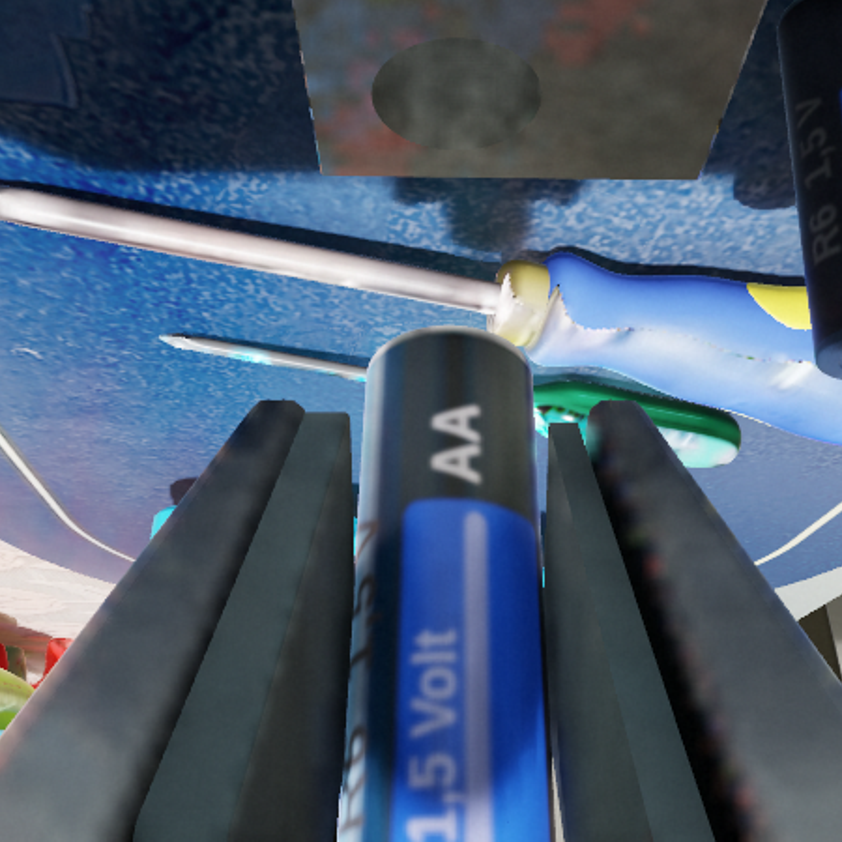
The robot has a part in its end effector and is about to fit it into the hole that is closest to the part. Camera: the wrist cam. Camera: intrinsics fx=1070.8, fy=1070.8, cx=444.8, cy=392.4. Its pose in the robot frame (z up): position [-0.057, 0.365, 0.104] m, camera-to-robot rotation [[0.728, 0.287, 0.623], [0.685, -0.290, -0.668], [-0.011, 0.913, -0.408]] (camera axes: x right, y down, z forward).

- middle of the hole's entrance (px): (456, 98)
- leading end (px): (449, 372)
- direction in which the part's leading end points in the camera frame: [0.01, -0.81, 0.59]
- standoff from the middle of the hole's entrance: 27.2 mm
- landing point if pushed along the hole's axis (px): (452, 114)
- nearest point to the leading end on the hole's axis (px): (454, 359)
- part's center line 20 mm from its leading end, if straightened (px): (447, 605)

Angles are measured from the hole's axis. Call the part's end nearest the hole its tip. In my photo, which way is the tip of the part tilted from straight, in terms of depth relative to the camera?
Away from the camera

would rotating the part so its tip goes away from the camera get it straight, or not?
no

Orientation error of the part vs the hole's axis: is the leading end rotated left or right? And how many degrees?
0.3° left

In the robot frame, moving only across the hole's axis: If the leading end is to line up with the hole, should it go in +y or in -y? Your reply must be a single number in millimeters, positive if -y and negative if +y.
-2.1

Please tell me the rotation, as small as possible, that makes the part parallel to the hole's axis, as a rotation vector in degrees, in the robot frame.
[9, 8, 0]

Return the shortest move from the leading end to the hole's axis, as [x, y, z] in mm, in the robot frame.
[-1.4, 2.1, 0.0]

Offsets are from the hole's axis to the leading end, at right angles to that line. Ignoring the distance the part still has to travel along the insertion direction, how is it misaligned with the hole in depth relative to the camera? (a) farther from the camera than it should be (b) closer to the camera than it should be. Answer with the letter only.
a

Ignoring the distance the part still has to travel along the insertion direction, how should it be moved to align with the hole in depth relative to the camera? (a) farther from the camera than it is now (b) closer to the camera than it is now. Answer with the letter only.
b
